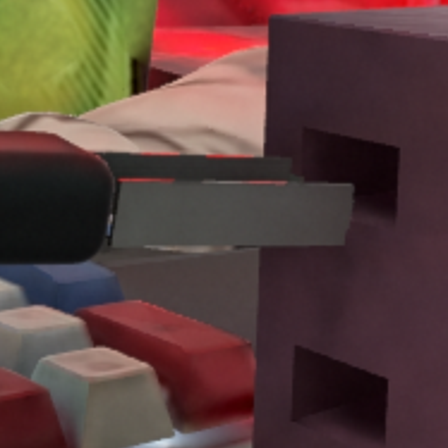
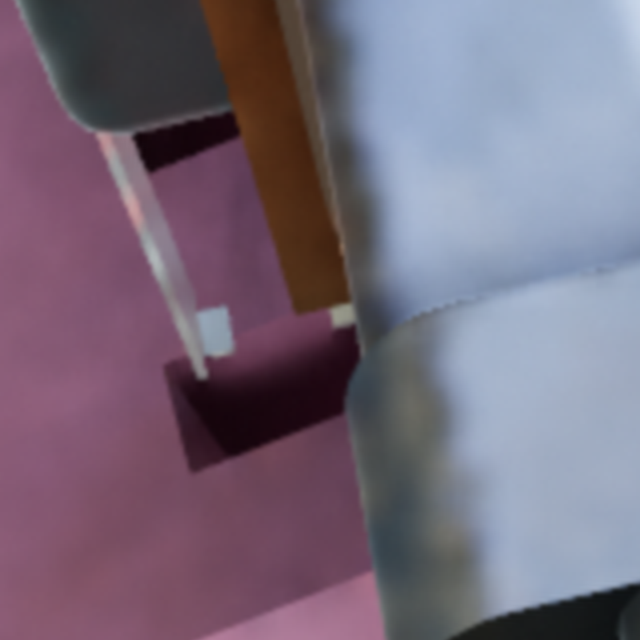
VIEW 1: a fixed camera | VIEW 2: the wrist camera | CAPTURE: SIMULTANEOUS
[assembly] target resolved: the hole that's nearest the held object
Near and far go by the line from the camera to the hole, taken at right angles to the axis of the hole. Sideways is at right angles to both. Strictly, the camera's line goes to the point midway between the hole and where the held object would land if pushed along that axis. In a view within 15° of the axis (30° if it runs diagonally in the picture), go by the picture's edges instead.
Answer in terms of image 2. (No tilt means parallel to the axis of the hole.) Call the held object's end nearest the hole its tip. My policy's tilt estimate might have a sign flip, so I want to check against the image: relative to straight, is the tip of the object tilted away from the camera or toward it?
The tip is tilted away from the camera.
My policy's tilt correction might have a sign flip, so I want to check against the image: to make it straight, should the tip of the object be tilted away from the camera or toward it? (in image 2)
The tip should be tilted toward the camera.
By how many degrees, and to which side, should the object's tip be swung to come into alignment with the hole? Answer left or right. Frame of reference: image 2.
6.4 degrees, right
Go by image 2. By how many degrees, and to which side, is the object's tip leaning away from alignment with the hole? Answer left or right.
6.4 degrees, left
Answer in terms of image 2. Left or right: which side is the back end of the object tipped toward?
Right
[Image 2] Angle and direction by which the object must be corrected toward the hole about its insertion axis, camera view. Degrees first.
5.0° counterclockwise
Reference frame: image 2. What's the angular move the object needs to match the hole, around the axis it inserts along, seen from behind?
5.0 degrees counterclockwise
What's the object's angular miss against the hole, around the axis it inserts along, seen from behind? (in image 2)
5.0 degrees clockwise
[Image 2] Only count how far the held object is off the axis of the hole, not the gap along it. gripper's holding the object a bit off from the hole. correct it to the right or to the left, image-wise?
to the left
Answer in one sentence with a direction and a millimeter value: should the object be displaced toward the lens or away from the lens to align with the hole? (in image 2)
It should be displaced 1.9 mm toward the lens.
